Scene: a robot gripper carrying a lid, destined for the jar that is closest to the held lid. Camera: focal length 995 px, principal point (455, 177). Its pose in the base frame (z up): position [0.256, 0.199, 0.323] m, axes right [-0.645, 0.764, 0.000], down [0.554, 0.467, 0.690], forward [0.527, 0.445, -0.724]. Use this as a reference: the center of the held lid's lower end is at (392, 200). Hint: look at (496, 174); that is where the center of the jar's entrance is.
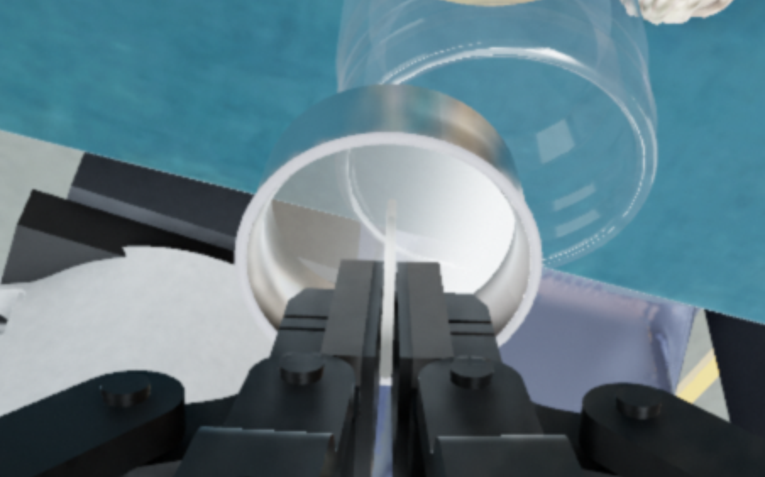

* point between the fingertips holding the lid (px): (387, 336)
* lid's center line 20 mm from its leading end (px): (389, 263)
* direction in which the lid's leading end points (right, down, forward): [-0.04, -0.50, 0.86]
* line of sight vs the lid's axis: 32°
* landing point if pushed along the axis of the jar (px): (394, 170)
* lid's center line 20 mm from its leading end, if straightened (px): (386, 284)
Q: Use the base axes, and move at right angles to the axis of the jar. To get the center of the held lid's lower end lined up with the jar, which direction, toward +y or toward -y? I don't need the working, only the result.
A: +y
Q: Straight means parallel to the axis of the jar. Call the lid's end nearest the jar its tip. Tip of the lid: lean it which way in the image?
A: Right
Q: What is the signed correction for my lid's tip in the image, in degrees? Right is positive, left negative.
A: 2°
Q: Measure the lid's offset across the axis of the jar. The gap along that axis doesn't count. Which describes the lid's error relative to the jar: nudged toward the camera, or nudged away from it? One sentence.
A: It's nudged toward the camera.
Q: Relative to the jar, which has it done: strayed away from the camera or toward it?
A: toward
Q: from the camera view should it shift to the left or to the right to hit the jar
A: to the right
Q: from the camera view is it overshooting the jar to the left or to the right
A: to the left
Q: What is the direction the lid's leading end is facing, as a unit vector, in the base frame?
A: [0.20, 0.12, -0.97]
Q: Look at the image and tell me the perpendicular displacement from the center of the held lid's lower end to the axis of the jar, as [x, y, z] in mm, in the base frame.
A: [-11.8, 15.5, 0.0]
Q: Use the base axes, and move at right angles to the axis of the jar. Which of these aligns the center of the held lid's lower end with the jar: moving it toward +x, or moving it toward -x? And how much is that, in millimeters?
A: 12 mm -x
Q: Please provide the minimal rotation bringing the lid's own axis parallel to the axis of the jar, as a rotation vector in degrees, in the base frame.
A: [-7, 11, 0]
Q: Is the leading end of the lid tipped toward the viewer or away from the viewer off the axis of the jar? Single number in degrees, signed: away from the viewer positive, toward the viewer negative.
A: +13
